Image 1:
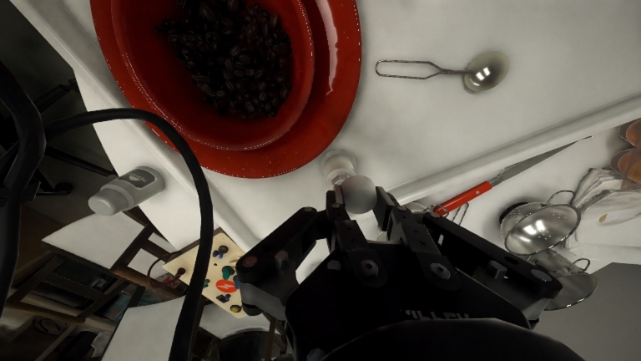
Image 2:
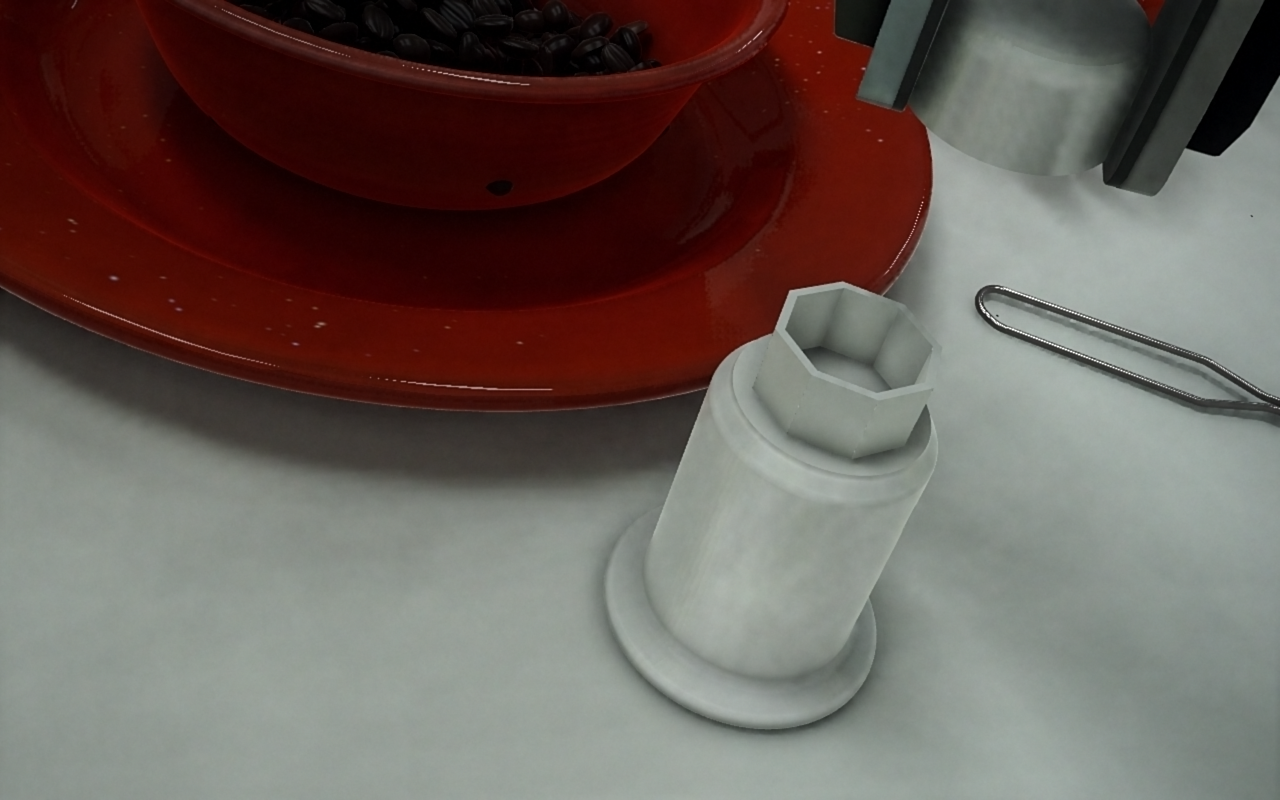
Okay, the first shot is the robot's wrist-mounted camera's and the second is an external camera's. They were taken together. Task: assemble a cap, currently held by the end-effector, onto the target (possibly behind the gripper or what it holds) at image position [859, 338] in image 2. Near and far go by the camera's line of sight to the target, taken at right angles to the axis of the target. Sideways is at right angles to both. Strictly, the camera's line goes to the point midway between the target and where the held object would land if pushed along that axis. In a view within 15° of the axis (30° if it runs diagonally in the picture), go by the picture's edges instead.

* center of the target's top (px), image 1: (342, 189)
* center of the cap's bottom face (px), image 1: (356, 190)
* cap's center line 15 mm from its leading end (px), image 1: (359, 201)
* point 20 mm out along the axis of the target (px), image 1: (344, 199)
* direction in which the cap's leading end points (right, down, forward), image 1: [0.03, -0.56, 0.83]
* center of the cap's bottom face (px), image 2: (1009, 100)
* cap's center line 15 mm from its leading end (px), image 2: (1050, 10)
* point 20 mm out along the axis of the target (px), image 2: (907, 231)
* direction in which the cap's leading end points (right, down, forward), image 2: [-0.16, 0.64, 0.75]
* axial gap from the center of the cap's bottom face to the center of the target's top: 34 mm
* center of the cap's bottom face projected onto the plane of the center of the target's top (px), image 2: (923, 284)
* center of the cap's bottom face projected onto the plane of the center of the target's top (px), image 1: (351, 174)
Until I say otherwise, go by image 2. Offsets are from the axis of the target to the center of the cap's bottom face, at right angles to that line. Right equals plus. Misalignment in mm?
5 mm
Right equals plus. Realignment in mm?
-5 mm
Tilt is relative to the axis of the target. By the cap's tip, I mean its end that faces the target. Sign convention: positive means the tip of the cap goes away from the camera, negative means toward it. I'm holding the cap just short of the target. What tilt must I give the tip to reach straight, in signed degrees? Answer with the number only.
-7.1
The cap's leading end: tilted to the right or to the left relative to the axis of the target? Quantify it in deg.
right, 0.7°
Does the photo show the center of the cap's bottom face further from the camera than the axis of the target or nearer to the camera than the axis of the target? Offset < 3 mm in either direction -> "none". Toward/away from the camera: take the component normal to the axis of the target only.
further
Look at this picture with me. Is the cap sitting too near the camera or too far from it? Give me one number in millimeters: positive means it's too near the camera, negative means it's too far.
-20 mm
